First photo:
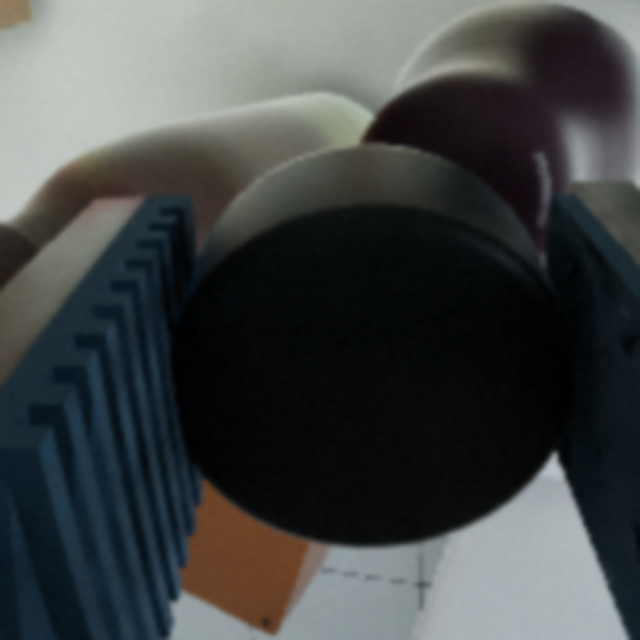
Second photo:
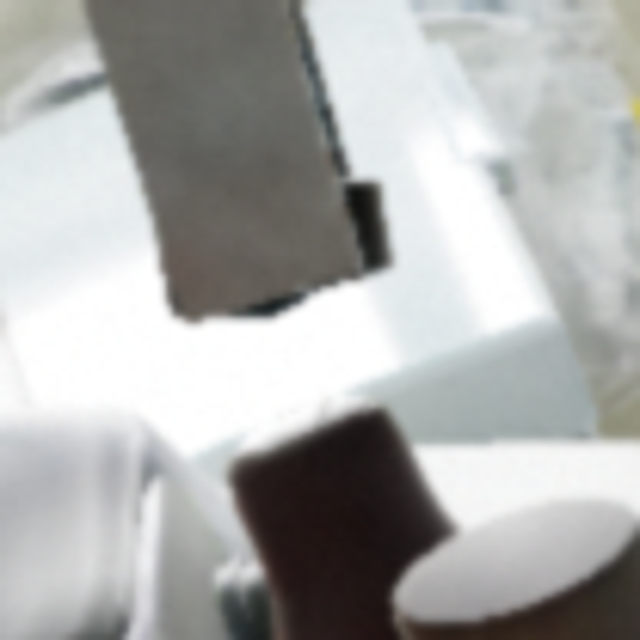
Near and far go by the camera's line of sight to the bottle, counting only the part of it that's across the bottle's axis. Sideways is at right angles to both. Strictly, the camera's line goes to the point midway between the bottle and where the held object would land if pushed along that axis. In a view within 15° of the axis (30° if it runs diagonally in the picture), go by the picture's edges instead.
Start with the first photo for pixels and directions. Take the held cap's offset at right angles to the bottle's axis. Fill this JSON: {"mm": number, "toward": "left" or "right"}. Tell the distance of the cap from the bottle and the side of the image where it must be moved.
{"mm": 2, "toward": "right"}
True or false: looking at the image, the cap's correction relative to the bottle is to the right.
True
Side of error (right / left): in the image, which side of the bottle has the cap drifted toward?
Left
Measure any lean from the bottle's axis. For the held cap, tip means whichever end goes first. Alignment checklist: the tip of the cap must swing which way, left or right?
right
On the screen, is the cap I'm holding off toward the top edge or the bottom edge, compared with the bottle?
bottom
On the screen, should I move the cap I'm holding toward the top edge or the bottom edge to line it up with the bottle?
top
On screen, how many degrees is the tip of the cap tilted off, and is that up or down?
10.4°, up
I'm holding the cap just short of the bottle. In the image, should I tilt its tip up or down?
Down
